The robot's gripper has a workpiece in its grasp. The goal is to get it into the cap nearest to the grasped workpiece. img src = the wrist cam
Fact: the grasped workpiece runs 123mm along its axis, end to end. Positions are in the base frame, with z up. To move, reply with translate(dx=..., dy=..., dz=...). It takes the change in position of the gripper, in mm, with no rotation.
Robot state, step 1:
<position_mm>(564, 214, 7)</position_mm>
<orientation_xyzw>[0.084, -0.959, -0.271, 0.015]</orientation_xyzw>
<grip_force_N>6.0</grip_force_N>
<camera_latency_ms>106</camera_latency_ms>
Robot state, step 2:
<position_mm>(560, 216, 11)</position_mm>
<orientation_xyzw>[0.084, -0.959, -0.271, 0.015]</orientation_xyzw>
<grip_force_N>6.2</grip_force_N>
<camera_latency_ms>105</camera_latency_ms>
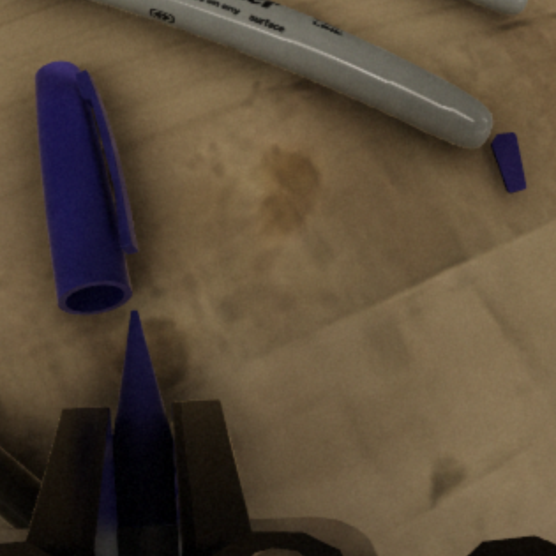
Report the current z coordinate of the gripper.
11

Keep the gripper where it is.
translate(dx=0, dy=0, dz=0)
